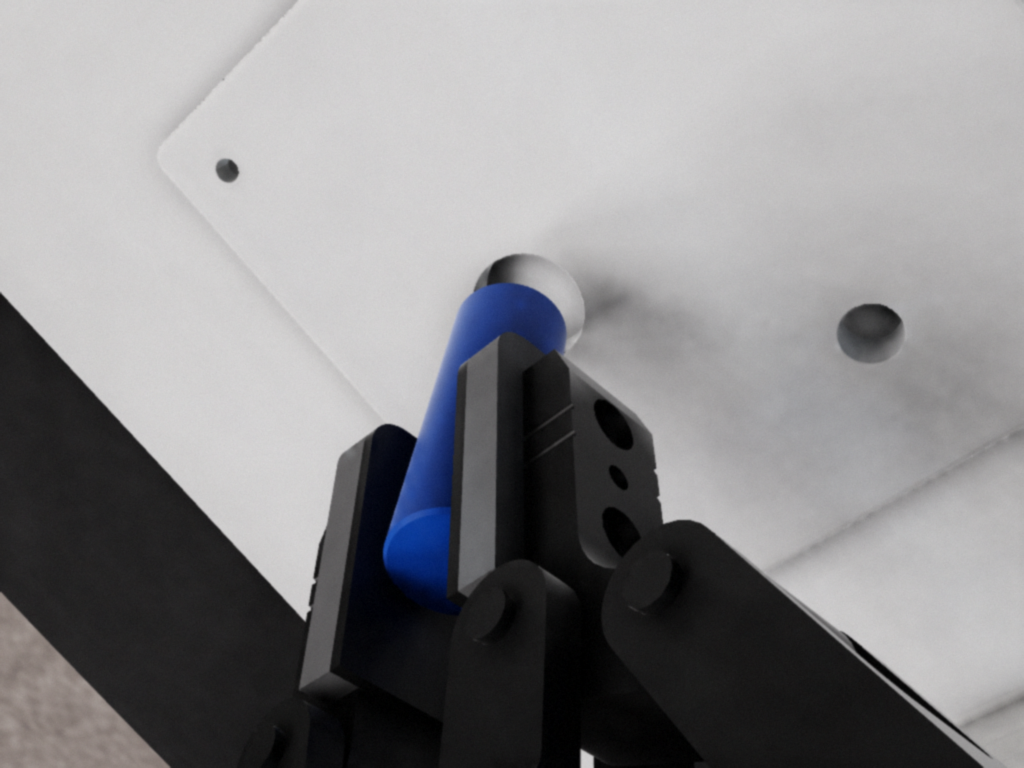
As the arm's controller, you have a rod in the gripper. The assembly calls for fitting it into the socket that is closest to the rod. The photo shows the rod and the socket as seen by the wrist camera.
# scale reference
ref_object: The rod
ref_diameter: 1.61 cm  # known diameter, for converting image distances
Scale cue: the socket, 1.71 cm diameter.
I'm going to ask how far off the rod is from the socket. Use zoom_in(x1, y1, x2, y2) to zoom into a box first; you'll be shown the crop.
zoom_in(410, 230, 610, 430)
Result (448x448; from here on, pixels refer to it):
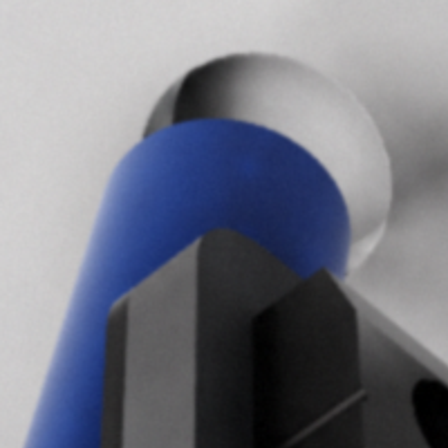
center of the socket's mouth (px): (263, 177)
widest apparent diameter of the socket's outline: 258 px
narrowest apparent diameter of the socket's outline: 232 px
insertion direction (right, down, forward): [0.26, -0.40, 0.88]
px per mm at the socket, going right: 14.5
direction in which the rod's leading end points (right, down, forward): [0.13, -0.56, 0.82]
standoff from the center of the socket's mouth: 9.8 mm
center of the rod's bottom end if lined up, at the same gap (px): (224, 230)

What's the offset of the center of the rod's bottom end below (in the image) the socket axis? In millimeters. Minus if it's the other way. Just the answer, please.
-0.4

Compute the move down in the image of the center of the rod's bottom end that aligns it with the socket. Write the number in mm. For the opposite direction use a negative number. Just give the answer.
0.4

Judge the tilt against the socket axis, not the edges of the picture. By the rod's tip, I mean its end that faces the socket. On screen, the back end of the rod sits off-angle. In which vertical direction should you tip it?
Up

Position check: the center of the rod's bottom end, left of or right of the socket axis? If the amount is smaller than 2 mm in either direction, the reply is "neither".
neither
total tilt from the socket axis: 12.8°
